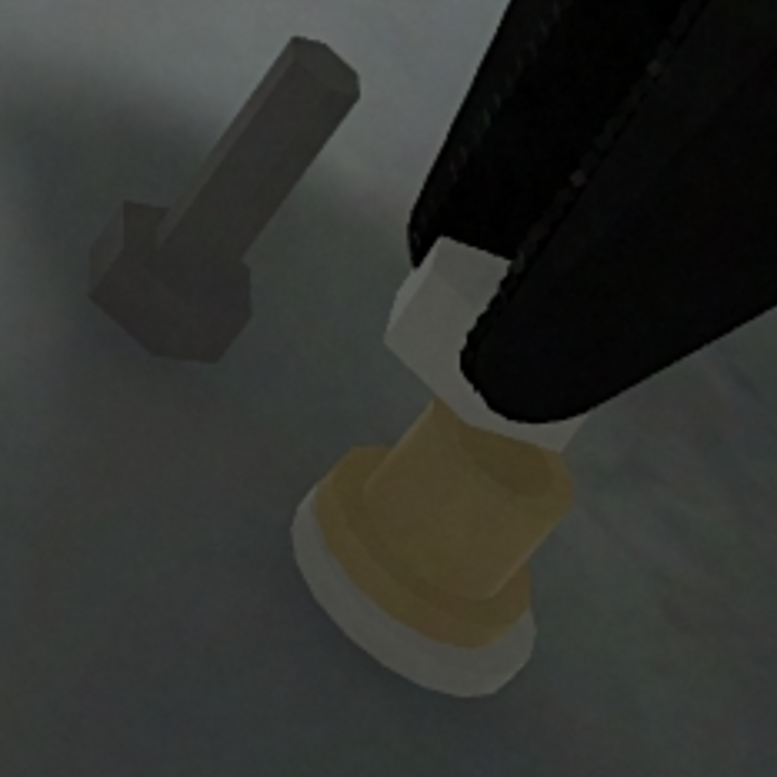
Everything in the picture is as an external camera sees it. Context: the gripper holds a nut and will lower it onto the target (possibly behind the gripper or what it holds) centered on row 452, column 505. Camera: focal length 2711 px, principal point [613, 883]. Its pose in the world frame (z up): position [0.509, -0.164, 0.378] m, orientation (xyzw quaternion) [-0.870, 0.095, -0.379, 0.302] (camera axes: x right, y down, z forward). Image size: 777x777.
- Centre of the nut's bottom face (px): [477, 372]
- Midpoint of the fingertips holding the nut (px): [440, 373]
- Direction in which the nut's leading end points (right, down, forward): [-0.55, 0.67, 0.50]
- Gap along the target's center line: 4.4 mm
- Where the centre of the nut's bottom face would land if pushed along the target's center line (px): [432, 427]

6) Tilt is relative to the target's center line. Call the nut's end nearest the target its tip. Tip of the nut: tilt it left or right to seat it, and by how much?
Left by 4.5°

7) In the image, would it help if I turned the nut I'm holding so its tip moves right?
No

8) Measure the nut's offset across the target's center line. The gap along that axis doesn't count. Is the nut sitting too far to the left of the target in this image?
Yes

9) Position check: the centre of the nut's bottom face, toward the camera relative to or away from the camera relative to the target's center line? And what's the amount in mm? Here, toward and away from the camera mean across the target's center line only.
3.4 mm toward

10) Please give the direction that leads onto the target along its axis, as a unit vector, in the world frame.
[0.00, 0.00, -1.00]

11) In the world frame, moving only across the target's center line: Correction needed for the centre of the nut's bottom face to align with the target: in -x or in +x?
+x

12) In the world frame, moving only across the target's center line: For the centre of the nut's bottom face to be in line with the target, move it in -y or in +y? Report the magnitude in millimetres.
0.6 mm -y

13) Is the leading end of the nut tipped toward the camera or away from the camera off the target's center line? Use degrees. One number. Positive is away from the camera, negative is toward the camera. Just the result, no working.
-3.0

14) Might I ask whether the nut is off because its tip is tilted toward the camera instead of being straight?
Yes

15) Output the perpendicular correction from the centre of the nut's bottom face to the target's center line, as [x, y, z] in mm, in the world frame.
[5.2, -0.6, 0.0]

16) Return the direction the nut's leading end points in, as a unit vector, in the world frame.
[0.01, -0.09, -1.00]
